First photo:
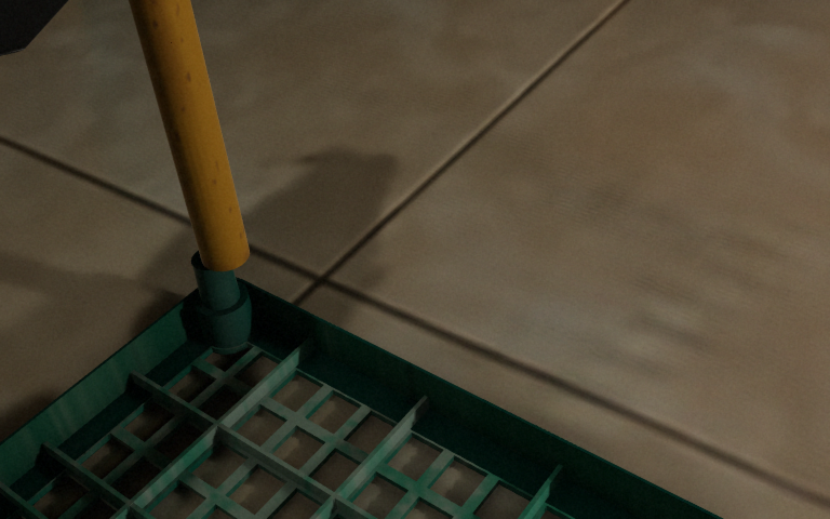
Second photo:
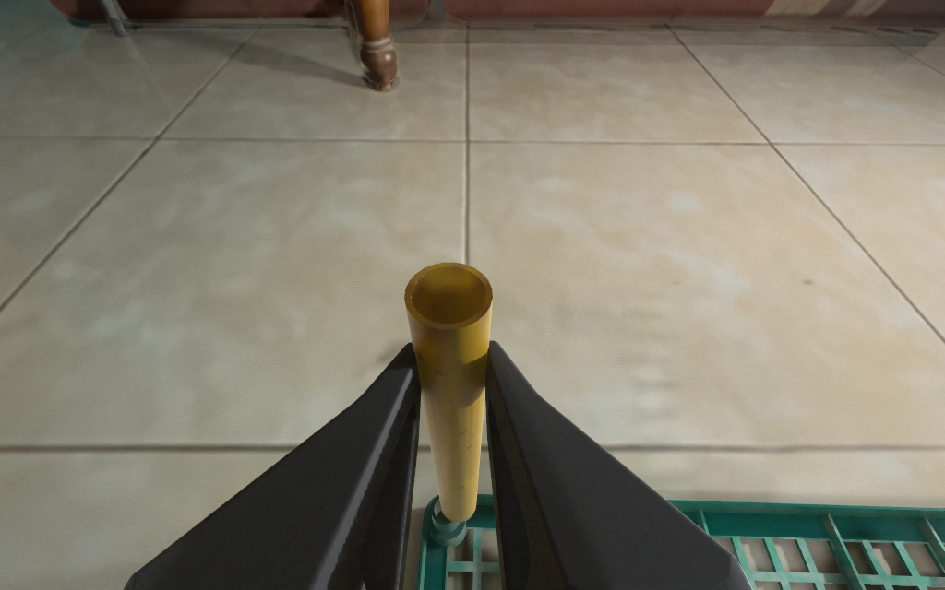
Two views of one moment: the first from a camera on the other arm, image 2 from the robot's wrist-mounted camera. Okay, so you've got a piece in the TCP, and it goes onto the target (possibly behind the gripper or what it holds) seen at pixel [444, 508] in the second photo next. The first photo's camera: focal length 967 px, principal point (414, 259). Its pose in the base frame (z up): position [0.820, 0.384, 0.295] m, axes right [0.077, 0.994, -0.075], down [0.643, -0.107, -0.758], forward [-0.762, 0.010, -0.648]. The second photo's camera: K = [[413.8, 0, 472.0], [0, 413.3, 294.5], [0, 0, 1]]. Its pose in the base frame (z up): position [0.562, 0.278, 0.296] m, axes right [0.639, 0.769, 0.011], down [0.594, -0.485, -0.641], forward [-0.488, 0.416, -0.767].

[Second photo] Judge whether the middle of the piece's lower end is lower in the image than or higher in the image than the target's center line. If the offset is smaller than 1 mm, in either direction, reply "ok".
Higher
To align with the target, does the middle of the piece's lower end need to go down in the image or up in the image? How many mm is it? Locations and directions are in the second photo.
Down, 2.3 mm
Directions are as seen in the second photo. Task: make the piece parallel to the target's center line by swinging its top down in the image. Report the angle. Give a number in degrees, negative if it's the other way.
0
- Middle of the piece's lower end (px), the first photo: (225, 255)
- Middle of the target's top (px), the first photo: (209, 257)
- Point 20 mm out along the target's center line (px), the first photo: (199, 219)
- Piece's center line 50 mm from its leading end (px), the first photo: (199, 153)
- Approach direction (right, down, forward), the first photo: [0.08, 0.76, 0.65]
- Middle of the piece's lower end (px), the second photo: (458, 502)
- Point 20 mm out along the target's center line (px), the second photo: (443, 499)
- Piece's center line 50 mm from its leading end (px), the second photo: (457, 474)
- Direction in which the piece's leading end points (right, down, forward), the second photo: [-0.01, 0.64, 0.76]
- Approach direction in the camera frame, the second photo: [-0.01, 0.64, 0.77]
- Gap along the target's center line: 2.6 mm
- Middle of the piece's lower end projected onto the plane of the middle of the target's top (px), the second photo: (458, 503)
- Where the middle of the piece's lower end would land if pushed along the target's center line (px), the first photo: (227, 260)
